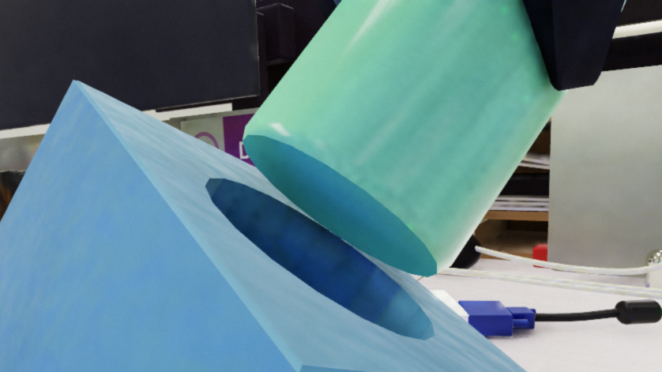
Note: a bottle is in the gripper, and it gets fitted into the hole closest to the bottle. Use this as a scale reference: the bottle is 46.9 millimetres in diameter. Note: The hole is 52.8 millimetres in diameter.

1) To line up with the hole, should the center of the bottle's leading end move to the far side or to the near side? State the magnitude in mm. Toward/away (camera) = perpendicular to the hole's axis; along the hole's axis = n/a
1 mm to the far side
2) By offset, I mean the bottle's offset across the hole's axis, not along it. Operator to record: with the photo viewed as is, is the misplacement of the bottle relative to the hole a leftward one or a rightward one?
Leftward
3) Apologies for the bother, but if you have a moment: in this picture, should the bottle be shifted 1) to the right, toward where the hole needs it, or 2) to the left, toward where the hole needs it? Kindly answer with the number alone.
1
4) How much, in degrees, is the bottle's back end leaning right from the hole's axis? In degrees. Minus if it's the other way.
1.3
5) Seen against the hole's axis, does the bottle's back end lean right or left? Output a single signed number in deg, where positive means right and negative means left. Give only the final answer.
1.3
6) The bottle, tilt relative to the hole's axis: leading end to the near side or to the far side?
near side
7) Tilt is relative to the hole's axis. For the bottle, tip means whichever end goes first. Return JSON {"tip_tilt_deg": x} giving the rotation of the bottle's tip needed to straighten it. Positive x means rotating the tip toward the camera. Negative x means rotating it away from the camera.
{"tip_tilt_deg": -19.6}
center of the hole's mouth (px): (321, 250)
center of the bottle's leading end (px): (335, 209)
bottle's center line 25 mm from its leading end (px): (406, 110)
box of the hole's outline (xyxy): [207, 178, 433, 340]
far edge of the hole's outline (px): (332, 232)
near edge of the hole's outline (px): (302, 281)
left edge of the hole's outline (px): (213, 177)
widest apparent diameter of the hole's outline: 274 px
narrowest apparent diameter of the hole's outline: 57 px
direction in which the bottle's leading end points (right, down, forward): [-0.59, 0.80, -0.13]
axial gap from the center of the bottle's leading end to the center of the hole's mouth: 9 mm
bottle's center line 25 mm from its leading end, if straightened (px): (410, 97)
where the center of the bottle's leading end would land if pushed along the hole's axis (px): (310, 245)
